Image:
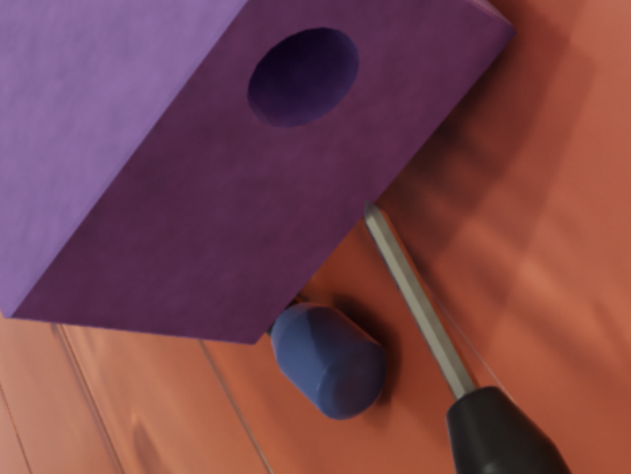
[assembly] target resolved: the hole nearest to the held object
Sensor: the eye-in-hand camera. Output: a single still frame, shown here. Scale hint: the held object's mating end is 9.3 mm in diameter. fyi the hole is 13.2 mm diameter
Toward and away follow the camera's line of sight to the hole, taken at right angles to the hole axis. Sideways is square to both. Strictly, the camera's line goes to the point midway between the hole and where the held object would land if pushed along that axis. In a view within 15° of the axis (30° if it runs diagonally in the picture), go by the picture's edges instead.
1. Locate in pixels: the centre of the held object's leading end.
[365, 199]
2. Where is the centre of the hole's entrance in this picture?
[304, 79]
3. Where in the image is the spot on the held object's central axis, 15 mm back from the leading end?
[433, 328]
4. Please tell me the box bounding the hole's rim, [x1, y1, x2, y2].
[247, 27, 358, 127]
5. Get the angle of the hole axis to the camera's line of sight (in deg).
47
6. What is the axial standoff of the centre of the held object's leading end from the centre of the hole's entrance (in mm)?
16.0
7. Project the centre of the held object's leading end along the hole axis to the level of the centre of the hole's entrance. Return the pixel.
[294, 101]
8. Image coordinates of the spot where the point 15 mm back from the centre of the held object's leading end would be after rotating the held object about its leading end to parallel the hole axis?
[444, 310]
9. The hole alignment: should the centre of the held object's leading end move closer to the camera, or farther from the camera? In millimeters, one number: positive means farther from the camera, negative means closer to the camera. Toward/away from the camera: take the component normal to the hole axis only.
-1.9
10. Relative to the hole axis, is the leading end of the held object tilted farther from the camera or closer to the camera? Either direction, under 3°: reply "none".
Closer
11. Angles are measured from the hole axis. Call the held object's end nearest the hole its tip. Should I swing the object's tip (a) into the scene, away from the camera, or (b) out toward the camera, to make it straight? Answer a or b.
a
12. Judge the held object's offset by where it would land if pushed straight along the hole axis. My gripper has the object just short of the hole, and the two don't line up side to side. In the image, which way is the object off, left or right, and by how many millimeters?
Left, 2.3 mm
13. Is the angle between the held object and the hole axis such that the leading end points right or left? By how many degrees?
7° right
